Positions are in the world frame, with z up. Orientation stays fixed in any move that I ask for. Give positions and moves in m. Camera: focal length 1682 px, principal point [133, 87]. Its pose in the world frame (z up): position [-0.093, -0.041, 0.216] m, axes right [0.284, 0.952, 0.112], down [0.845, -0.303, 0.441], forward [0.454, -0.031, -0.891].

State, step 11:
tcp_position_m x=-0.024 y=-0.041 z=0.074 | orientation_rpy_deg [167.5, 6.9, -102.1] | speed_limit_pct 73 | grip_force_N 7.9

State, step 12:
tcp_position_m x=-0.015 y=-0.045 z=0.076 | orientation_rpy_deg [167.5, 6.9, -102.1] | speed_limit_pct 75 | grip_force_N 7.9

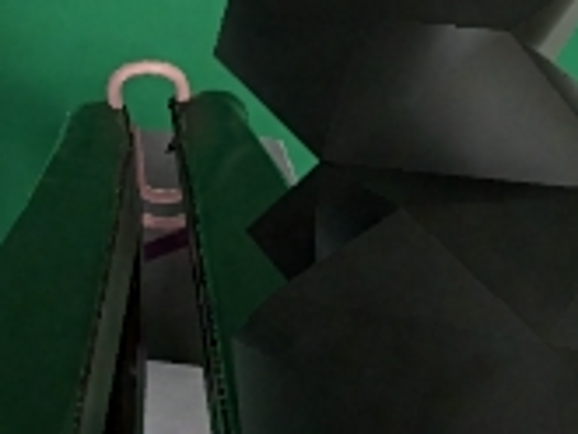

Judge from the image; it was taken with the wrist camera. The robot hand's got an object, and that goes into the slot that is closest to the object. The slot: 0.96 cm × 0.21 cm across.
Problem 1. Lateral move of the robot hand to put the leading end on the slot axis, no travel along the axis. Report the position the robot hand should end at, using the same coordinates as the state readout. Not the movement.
x=-0.014 y=-0.045 z=0.077

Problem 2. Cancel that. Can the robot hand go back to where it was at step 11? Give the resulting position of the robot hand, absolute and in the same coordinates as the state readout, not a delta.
x=-0.024 y=-0.041 z=0.074
